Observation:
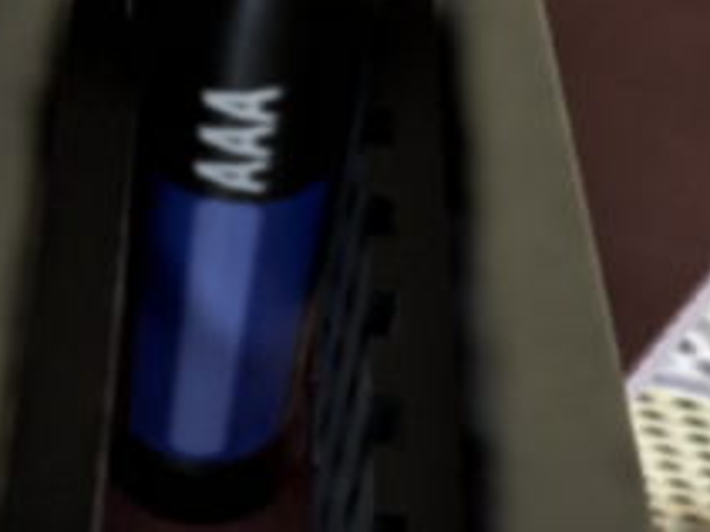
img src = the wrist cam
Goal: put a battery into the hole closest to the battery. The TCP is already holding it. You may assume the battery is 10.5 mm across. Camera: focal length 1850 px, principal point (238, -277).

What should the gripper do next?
Tilt the battery's rear end 4.1° to the right, pivoting on its leading end. Then slide it straight in.
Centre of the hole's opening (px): (198, 411)
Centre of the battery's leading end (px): (201, 386)
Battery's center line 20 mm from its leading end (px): (227, 187)
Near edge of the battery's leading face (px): (174, 477)
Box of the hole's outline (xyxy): [87, 306, 309, 524]
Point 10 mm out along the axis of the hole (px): (222, 331)
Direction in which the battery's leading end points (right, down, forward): [-0.08, 0.72, 0.69]
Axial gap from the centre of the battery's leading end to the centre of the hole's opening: 2.9 mm
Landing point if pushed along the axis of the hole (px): (194, 408)
